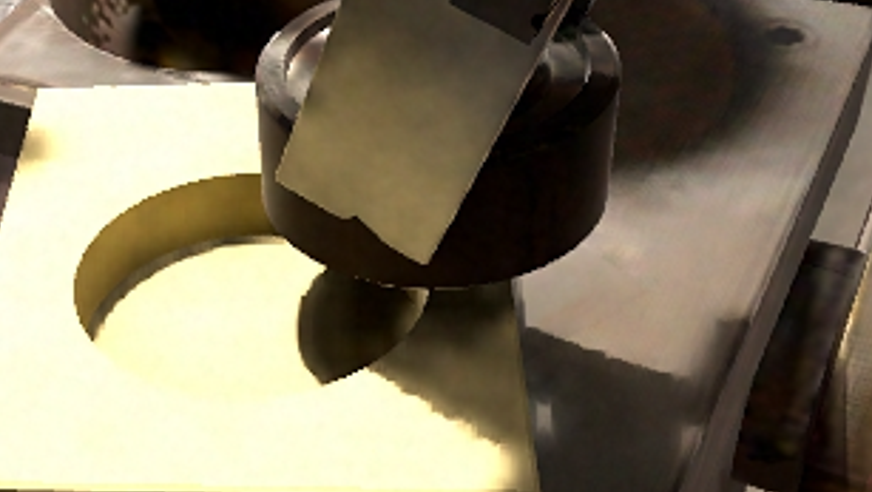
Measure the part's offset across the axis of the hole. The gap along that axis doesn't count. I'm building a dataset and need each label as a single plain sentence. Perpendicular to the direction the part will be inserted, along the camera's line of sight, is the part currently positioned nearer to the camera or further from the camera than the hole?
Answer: It is positioned further from the camera.

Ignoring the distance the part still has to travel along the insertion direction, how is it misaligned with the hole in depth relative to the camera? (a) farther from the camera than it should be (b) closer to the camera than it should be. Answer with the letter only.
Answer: a

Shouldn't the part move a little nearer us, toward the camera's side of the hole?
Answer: Yes

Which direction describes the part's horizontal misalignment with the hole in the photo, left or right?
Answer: Right

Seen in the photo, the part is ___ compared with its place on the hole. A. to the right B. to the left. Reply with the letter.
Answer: A

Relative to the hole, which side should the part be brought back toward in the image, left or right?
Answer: Left
